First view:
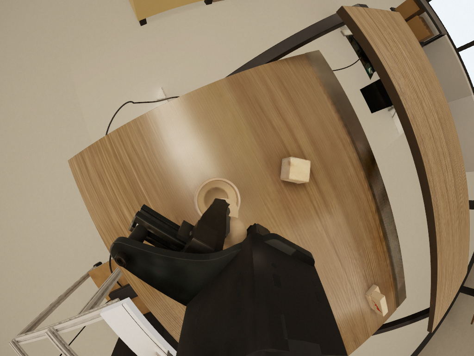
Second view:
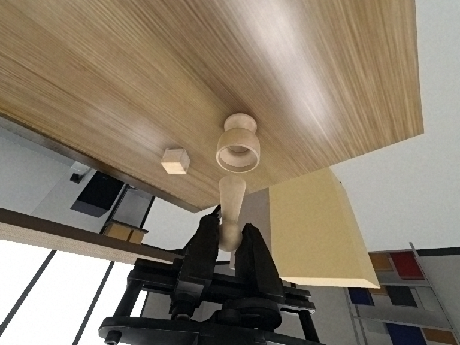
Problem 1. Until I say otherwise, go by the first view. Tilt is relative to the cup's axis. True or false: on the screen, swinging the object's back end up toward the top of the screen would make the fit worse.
False

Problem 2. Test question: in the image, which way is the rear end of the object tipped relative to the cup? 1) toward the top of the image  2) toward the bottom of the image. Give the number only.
2

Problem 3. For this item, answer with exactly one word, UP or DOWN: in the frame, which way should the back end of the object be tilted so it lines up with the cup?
UP

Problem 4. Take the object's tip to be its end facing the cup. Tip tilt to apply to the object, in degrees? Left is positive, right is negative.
+3°

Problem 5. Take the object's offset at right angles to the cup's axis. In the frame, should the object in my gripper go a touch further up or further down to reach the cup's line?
up
